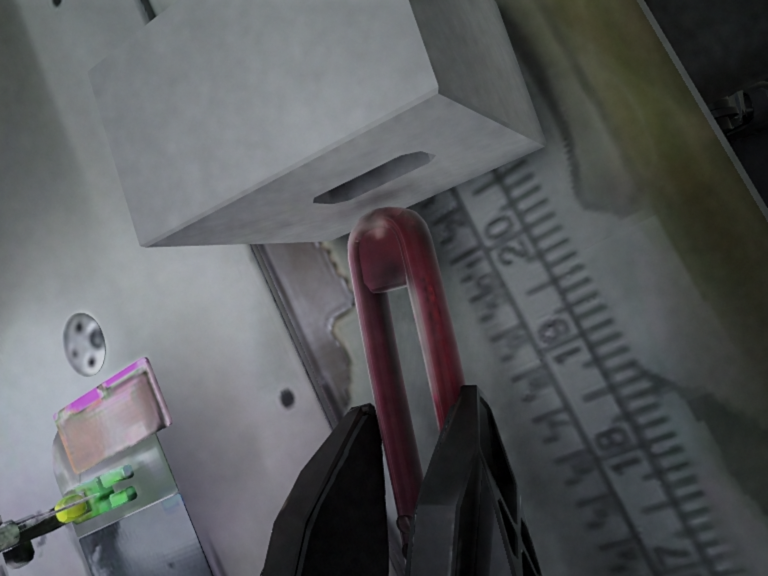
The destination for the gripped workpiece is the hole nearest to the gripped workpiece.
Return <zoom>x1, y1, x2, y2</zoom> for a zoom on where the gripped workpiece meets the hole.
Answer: <zoom>230, 40, 690, 500</zoom>
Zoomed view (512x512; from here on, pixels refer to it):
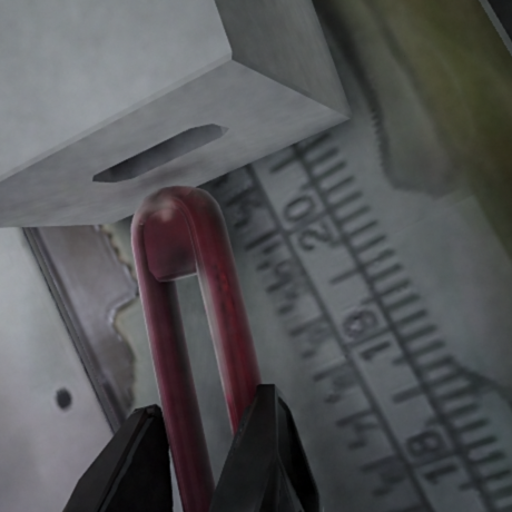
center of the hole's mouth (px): [159, 155]
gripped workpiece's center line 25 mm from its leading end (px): [194, 320]
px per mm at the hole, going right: 6.2
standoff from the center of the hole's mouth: 0.0025 m
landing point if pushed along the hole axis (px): [164, 176]
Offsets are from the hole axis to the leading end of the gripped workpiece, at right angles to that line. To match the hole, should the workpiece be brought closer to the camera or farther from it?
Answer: Closer
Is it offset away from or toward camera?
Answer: Away
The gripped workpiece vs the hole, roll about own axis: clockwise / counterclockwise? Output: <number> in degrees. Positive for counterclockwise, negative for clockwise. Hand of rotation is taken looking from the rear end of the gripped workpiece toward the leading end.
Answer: 8
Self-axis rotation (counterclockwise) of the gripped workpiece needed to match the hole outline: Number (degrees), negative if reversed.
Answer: -8
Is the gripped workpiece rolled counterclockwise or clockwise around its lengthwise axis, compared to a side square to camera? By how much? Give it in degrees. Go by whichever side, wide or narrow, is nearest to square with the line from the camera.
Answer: 35 deg counterclockwise
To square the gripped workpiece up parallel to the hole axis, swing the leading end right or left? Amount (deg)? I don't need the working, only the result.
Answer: 7 deg left
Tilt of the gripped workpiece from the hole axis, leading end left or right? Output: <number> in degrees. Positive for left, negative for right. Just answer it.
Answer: -7
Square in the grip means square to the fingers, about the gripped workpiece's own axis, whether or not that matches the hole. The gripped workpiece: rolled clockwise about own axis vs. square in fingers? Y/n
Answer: no
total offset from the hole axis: 0.0163 m
